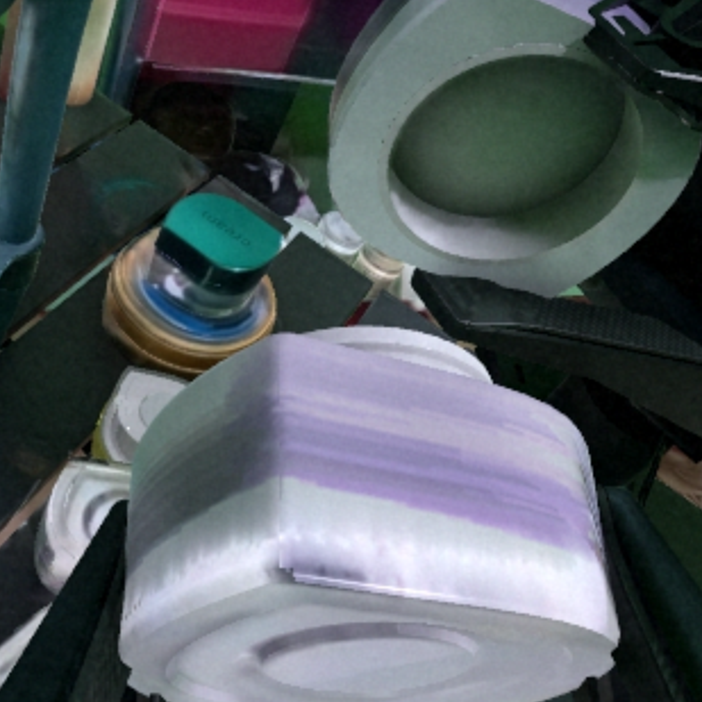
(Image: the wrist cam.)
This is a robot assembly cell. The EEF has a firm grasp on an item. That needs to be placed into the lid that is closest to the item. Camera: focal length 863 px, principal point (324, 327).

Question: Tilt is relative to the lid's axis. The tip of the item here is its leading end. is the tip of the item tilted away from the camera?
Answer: no
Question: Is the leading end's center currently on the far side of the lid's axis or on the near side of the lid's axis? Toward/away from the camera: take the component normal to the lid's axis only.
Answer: Far side
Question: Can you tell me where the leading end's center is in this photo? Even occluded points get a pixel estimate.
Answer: (356, 407)
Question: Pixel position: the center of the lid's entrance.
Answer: (513, 169)
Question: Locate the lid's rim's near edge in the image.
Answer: (508, 56)
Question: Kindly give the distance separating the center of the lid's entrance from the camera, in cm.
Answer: 13.5 cm
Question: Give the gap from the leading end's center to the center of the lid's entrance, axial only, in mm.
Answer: 36.8 mm
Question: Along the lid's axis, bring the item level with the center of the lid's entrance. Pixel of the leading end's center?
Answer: (347, 220)
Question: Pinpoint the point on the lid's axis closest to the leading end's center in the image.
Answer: (561, 356)
